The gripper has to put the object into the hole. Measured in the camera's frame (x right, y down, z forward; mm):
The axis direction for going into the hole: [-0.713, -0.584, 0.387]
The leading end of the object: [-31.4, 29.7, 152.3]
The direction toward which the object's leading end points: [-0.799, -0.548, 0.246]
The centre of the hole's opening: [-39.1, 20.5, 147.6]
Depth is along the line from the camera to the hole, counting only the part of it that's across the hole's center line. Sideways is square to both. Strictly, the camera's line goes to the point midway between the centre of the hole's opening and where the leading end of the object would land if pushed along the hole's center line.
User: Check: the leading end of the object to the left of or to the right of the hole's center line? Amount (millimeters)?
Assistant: right, 0.6 mm

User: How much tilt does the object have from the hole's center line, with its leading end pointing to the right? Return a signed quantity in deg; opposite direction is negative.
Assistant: -7

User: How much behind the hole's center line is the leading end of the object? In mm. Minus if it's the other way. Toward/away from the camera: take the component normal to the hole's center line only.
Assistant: 9.1

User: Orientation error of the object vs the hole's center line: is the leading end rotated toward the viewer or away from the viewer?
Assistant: toward
